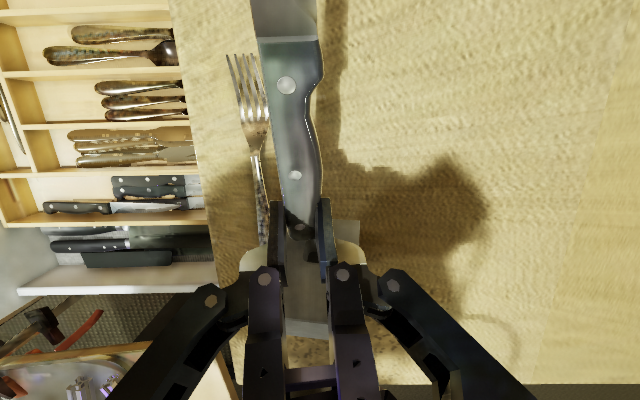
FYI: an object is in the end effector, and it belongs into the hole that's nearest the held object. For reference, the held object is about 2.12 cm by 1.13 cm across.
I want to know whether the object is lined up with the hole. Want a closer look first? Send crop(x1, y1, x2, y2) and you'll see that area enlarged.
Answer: crop(230, 140, 420, 330)
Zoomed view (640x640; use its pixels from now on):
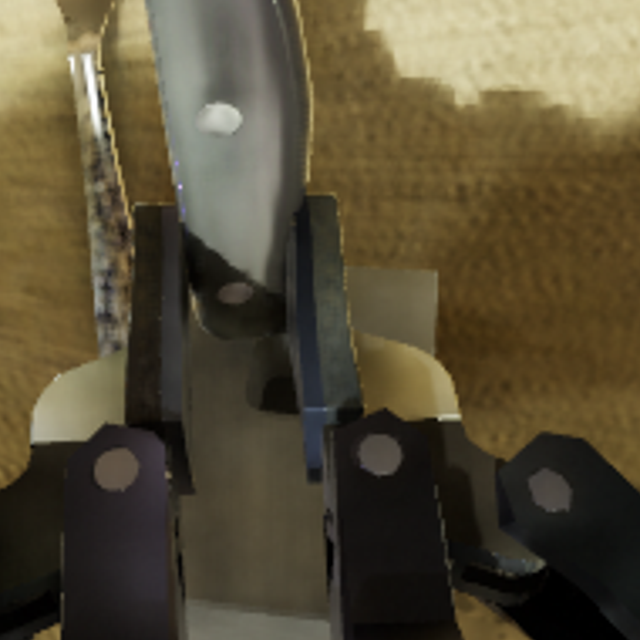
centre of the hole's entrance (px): [320, 375]
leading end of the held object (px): [258, 317]
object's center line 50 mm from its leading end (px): [243, 117]
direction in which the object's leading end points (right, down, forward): [0.00, 0.64, 0.77]
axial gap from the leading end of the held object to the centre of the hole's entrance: 4.6 mm
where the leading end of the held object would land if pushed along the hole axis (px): [260, 330]
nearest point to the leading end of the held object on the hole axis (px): [318, 362]
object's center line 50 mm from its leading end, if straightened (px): [215, 123]
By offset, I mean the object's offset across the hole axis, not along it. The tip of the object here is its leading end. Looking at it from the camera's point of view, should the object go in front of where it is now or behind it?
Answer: front
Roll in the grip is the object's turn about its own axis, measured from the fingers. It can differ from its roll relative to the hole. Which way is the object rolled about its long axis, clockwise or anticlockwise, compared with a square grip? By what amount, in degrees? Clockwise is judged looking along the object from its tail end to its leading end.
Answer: anticlockwise, 2 degrees
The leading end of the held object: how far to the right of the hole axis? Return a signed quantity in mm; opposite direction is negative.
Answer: -9.1
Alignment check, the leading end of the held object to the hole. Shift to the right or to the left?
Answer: right
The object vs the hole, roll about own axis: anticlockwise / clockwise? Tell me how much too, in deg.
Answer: anticlockwise, 15 degrees
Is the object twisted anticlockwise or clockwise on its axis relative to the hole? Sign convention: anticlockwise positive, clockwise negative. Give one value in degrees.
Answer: 15
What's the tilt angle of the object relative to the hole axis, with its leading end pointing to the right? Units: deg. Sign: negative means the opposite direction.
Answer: -4
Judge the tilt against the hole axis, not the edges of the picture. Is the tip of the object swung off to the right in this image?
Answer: No.
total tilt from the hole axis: 4 degrees
